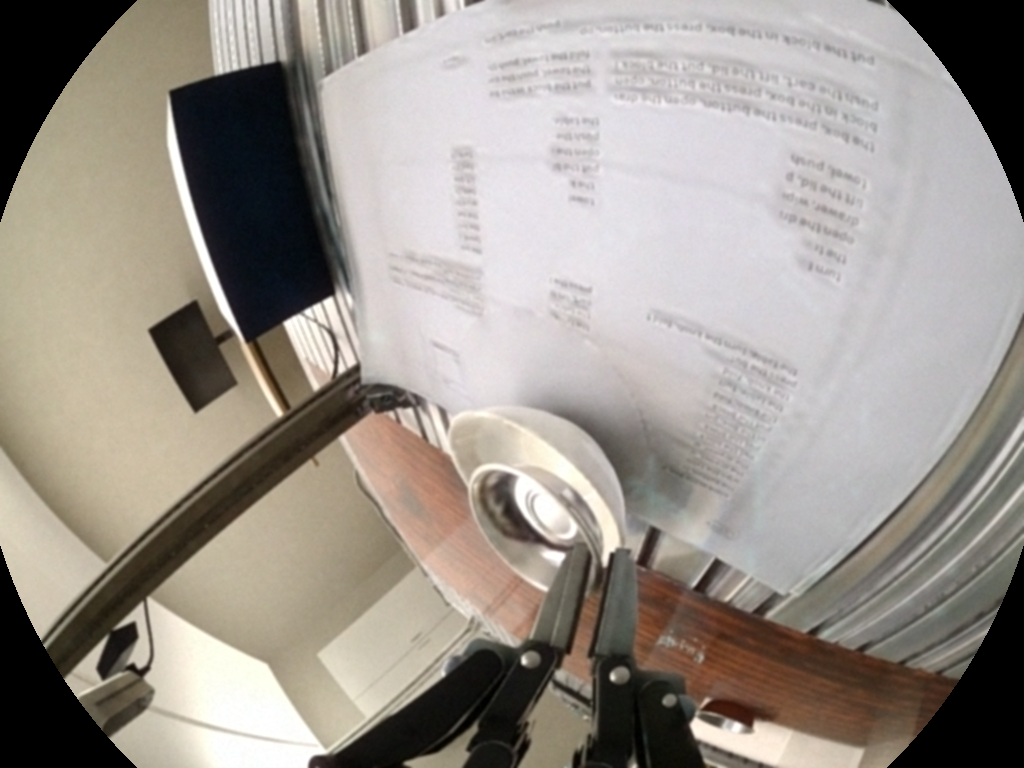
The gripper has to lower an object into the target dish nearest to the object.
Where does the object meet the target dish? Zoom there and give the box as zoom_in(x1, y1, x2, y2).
zoom_in(350, 238, 880, 768)
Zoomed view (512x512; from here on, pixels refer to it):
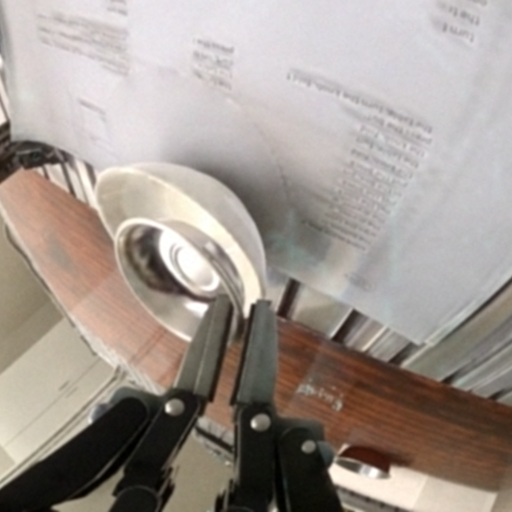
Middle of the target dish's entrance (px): (169, 252)
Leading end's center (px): (196, 267)
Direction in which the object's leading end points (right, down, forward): [0.68, -0.37, 0.64]
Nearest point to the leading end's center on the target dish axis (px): (159, 263)
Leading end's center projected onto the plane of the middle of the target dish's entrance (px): (207, 254)

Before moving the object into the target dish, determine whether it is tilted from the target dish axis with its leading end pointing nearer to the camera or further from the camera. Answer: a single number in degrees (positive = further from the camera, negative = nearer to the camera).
+7

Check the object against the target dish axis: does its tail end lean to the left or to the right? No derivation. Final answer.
Left

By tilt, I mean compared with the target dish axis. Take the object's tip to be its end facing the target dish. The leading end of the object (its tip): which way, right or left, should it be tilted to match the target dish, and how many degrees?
Left, 6°

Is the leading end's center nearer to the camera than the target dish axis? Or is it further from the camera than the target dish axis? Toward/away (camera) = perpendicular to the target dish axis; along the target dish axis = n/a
Nearer

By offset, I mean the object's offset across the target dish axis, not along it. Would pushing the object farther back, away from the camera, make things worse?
No
